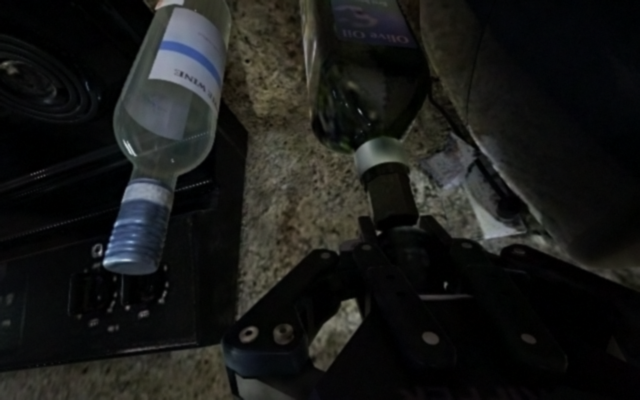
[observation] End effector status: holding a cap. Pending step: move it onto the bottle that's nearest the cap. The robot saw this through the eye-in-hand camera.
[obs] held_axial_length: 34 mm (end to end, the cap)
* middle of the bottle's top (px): (396, 223)
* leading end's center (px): (400, 243)
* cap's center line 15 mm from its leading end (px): (406, 268)
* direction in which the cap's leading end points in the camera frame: [0.01, -0.74, 0.68]
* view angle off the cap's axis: 57°
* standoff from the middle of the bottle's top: 11 mm
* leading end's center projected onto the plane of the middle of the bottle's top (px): (396, 225)
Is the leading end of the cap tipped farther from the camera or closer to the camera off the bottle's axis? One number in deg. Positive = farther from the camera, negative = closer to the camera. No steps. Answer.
13
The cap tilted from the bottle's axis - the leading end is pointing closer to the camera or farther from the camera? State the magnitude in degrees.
13° farther
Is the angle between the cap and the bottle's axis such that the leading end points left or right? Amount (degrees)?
1° right
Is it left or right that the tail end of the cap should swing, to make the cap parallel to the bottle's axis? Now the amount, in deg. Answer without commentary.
1° right
